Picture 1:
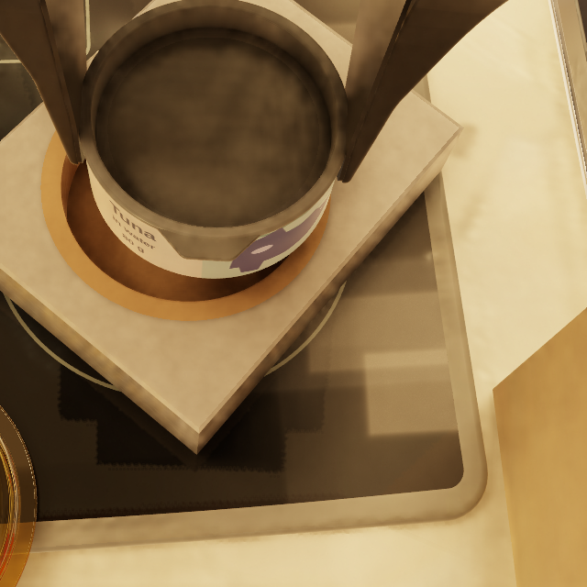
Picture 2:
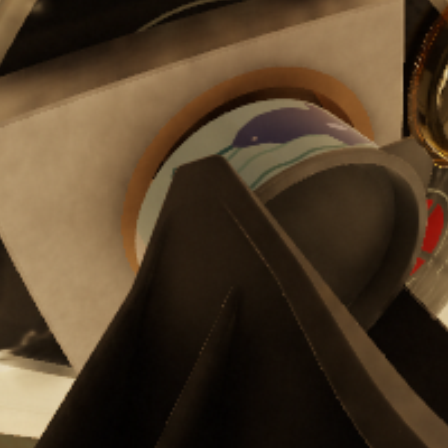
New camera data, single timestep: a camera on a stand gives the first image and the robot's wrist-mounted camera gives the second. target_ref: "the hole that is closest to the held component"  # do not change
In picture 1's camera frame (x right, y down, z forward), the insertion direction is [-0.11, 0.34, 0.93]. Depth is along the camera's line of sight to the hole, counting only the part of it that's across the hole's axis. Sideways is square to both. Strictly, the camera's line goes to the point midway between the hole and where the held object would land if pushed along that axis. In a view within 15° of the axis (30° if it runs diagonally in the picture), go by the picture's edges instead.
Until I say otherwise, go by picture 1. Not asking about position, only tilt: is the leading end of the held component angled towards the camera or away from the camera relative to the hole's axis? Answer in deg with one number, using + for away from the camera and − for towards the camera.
+1.1
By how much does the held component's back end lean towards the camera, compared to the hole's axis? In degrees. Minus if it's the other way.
+1.1
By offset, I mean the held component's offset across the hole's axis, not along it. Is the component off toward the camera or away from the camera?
away from the camera
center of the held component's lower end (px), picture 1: (212, 164)
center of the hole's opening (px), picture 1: (188, 183)
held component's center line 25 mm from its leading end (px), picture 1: (215, 119)
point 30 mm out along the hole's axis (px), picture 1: (189, 130)
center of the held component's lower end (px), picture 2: (256, 216)
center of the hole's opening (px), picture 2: (261, 202)
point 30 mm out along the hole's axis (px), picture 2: (320, 268)
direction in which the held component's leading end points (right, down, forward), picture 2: [-0.47, -0.42, 0.78]
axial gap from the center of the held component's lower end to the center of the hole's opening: 8 mm
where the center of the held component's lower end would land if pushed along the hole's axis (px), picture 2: (241, 199)
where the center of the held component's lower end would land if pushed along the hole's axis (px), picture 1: (211, 178)
